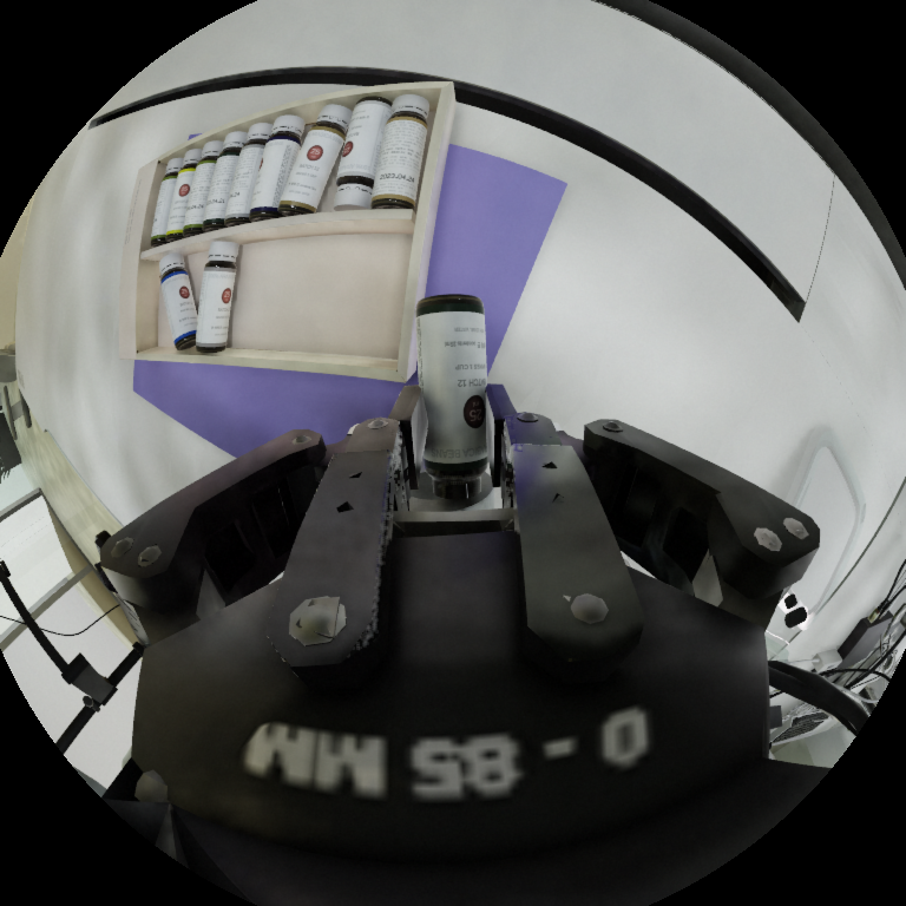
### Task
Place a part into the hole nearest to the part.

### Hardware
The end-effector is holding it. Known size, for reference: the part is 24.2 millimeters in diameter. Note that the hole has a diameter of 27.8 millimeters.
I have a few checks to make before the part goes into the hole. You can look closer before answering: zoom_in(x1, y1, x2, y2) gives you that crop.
zoom_in(270, 250, 650, 630)
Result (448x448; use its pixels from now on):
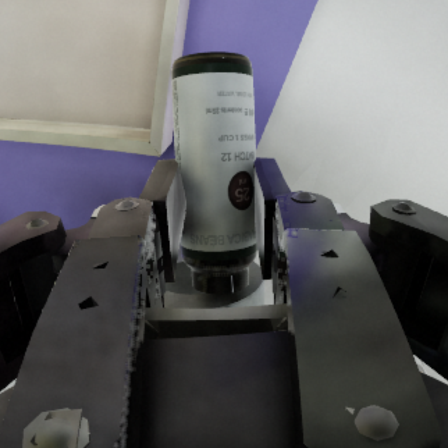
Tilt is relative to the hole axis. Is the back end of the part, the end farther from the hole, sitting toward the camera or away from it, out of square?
Away from it
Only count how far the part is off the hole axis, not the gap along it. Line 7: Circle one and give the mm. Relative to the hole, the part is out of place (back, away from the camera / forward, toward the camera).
Forward, toward the camera, 12.8 mm
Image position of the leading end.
(220,283)
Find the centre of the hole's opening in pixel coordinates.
(194,275)
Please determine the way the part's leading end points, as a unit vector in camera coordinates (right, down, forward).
[0.04, 0.97, 0.25]
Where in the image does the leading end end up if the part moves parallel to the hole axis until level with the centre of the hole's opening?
(220,291)
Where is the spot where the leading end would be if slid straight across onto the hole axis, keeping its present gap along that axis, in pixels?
(194,268)
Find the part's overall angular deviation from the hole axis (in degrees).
6 deg
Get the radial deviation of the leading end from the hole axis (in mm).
15.4 mm
